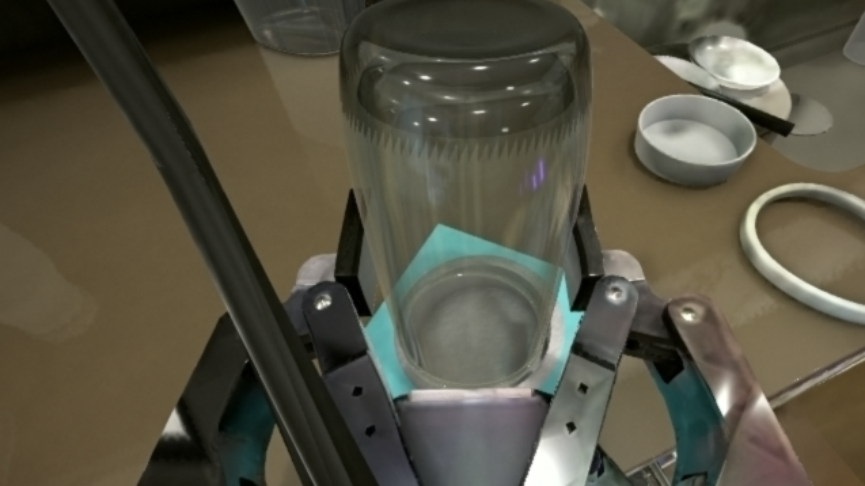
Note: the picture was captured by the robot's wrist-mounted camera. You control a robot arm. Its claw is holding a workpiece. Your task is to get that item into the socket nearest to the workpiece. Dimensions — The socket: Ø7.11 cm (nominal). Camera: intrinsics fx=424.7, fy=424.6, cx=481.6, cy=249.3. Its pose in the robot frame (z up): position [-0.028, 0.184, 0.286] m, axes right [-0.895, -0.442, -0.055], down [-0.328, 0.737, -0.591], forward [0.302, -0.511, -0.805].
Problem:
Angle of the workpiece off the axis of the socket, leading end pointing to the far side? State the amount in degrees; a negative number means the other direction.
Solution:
-8
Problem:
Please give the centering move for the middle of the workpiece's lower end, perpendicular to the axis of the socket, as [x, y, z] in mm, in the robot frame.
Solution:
[3.4, -10.6, 0.0]
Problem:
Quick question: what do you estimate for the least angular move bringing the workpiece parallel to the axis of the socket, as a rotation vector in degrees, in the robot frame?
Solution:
[-9, -1, 0]
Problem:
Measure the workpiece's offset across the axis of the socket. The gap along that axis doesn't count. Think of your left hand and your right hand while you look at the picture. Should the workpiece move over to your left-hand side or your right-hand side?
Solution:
It should move over to the right-hand side.
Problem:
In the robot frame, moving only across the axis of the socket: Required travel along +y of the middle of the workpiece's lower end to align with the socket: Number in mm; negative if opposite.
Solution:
-11
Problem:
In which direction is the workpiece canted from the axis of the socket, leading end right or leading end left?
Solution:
Left
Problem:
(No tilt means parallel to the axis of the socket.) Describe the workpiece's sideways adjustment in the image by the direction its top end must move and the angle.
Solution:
Left, 5°
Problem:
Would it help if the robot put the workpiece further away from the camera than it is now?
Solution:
Yes
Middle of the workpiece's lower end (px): x=472, y=327
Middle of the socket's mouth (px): x=478, y=324
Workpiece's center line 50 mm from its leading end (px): x=470, y=247
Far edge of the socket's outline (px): x=469, y=265
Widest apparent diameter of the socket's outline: 144 px
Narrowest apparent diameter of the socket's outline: 131 px
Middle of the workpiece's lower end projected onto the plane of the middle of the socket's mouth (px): x=475, y=344
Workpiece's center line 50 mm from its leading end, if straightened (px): x=461, y=263
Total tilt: 9°
